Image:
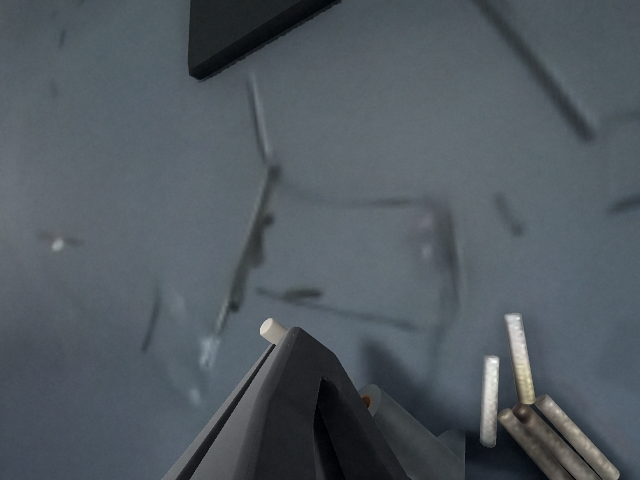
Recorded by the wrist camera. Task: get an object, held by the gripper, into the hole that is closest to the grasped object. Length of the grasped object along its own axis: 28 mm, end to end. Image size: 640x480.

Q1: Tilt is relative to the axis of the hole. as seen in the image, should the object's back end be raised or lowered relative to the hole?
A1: it should be raised.
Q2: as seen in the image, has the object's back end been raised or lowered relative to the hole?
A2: it's been lowered.
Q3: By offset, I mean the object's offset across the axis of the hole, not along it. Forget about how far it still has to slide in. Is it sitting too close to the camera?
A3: Yes
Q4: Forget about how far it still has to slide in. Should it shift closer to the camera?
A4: No
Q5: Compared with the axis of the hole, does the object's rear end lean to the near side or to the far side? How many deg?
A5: Near side, 5 degrees
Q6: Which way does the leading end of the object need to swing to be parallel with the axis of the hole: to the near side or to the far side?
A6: Near side
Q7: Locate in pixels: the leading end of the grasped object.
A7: (348, 387)
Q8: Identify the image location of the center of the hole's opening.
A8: (362, 405)
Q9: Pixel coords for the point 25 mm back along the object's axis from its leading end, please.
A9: (275, 332)
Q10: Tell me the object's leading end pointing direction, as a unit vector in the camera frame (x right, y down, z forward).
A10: [0.70, 0.63, 0.34]
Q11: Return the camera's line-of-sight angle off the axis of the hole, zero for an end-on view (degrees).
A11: 56 degrees
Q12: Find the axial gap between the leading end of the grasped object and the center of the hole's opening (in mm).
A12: 12.6 mm
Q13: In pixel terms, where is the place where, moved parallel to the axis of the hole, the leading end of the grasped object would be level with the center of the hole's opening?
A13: (381, 416)
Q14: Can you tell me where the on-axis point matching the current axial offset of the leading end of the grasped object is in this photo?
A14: (331, 379)
